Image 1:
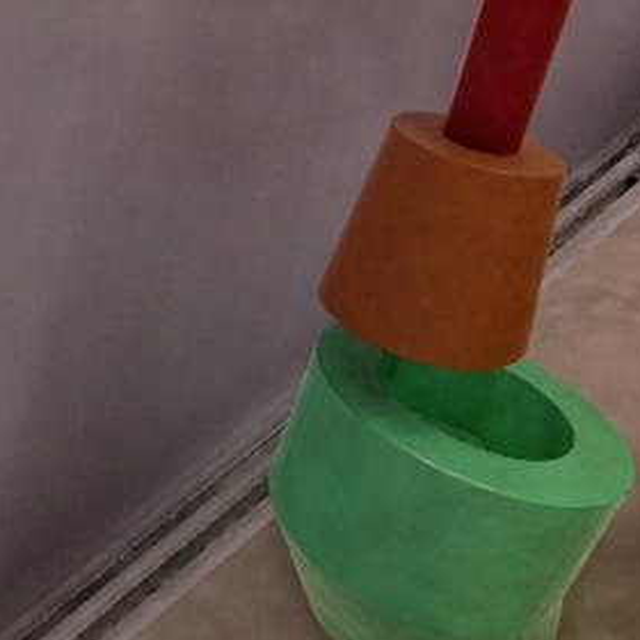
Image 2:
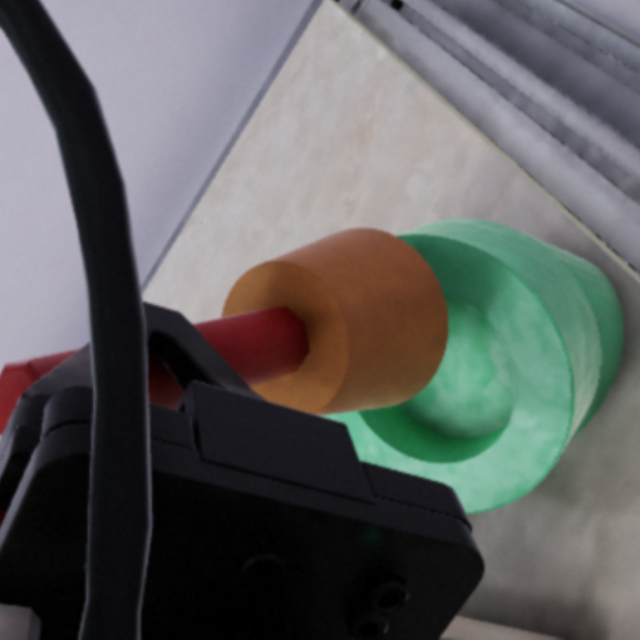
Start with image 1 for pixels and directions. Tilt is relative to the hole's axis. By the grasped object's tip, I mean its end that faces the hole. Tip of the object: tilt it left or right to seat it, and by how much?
Left by 4.2°

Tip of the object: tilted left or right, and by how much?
Right by 4.2°

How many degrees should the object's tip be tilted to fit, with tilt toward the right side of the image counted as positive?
-4.2°

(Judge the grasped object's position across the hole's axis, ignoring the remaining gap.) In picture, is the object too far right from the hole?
No

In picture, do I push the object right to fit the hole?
Yes

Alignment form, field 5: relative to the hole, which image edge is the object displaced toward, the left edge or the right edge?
Left edge

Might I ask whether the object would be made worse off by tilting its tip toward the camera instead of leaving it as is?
No

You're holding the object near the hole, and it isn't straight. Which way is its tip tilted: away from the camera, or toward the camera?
away

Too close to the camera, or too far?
Too close.
